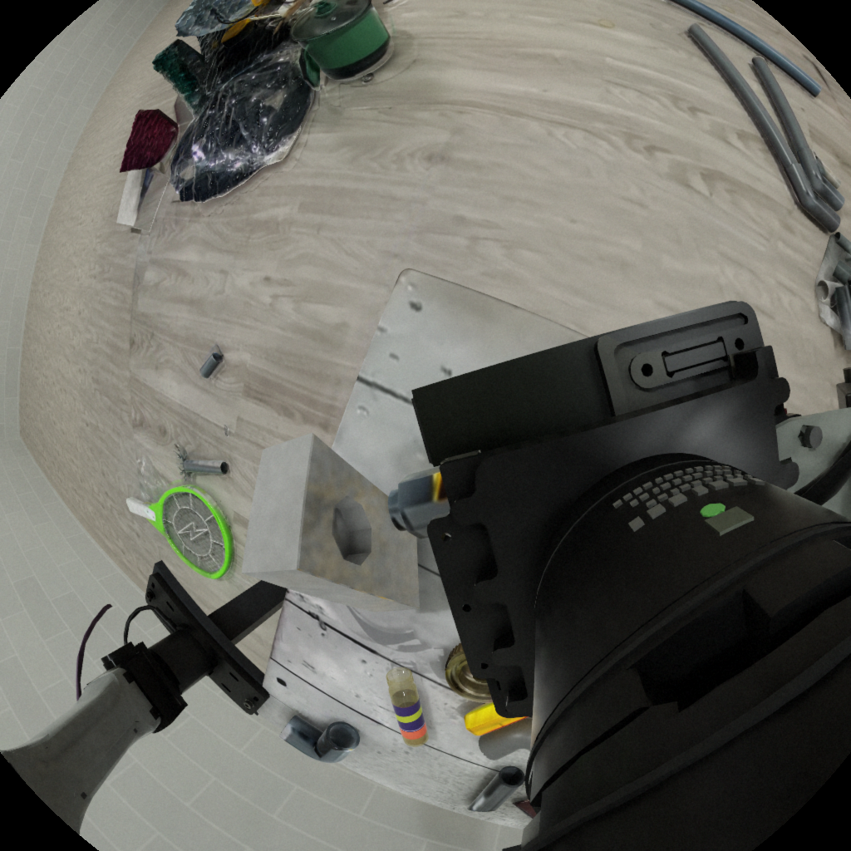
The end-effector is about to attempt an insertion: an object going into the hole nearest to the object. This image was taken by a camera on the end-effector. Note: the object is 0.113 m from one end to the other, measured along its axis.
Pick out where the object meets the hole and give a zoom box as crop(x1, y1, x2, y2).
crop(290, 450, 460, 620)
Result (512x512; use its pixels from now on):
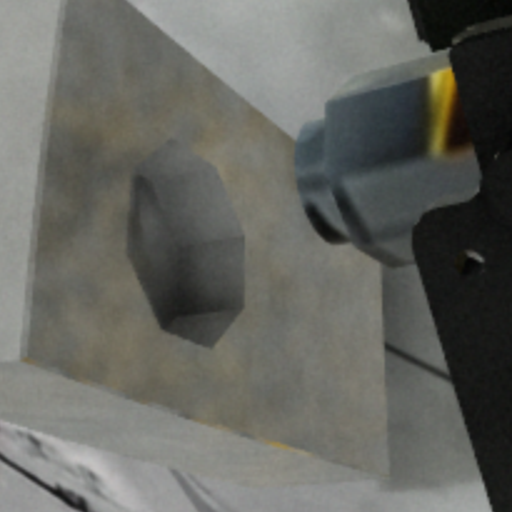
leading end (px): (326, 182)
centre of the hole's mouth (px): (190, 243)
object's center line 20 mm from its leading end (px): (440, 156)
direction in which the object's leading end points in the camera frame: [-0.91, 0.28, 0.29]
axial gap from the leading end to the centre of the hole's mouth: 15 mm
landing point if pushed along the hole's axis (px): (244, 198)

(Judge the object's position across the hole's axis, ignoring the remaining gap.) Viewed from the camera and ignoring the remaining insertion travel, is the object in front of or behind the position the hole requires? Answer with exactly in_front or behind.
behind
